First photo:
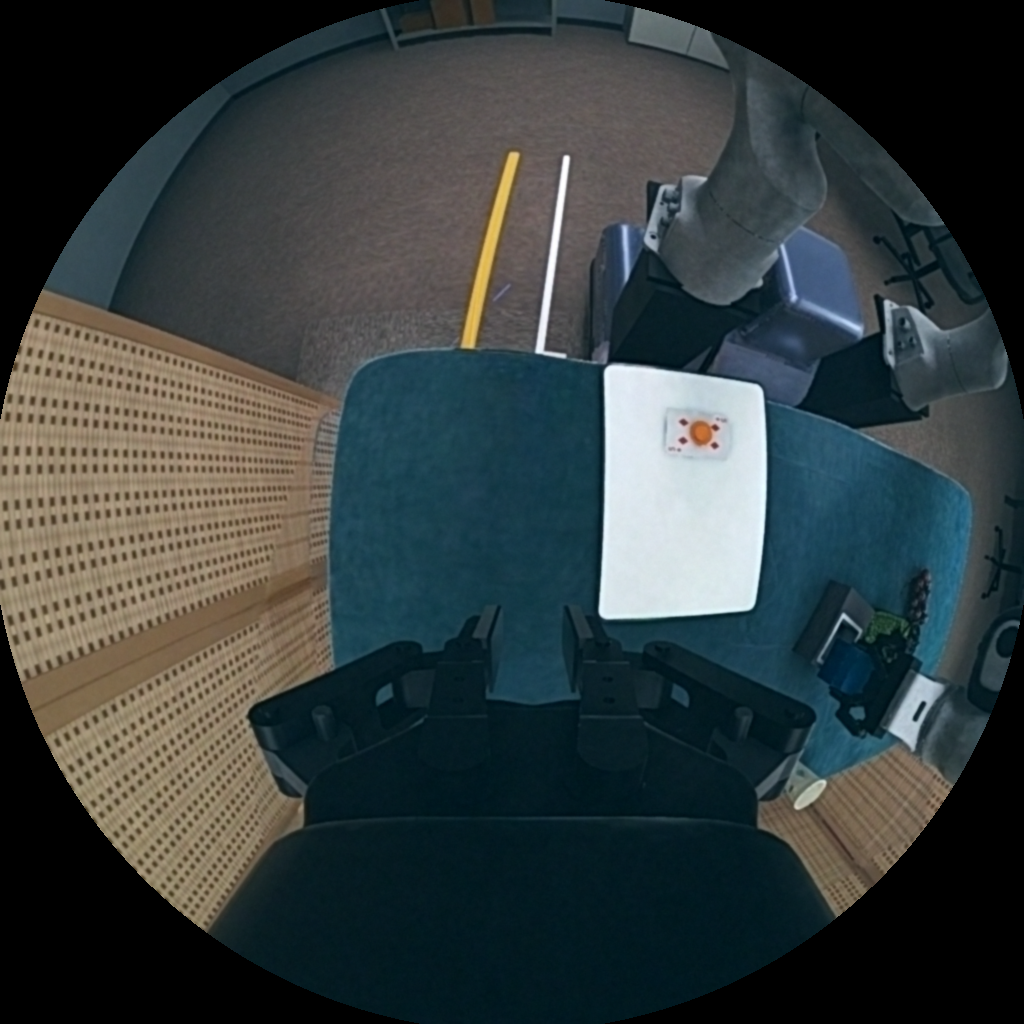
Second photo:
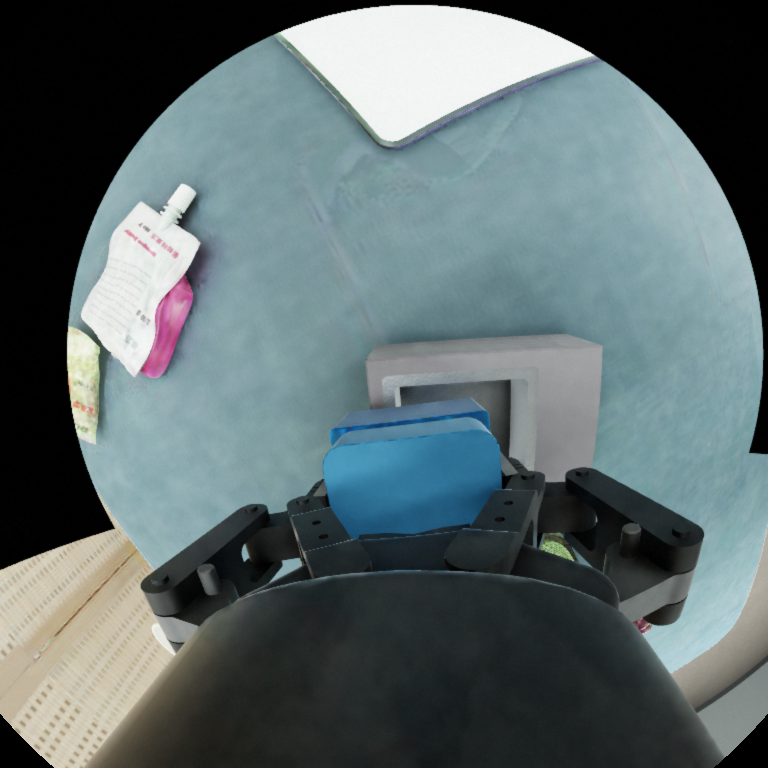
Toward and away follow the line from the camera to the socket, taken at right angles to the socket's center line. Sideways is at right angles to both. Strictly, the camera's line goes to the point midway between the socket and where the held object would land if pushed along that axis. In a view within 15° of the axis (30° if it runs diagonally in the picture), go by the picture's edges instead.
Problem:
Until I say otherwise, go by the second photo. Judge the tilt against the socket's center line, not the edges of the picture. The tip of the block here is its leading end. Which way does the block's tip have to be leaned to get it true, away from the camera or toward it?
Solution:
Toward
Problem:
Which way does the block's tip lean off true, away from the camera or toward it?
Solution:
Away
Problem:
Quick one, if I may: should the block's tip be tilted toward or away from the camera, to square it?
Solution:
Toward
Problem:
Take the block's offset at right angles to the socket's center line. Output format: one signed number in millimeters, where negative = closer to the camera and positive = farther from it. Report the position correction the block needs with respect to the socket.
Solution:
-4.0
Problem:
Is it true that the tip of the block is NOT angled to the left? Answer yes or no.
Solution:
no
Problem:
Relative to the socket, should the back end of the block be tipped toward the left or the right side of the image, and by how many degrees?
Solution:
Toward the left side, 2 degrees
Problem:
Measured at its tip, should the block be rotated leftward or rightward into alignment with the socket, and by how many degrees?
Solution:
Rightward, 2°
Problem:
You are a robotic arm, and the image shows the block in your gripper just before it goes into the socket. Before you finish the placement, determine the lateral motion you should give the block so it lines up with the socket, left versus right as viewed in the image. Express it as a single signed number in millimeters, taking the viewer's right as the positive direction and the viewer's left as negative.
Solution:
+25.2 mm
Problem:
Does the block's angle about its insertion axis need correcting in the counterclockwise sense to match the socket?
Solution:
No.
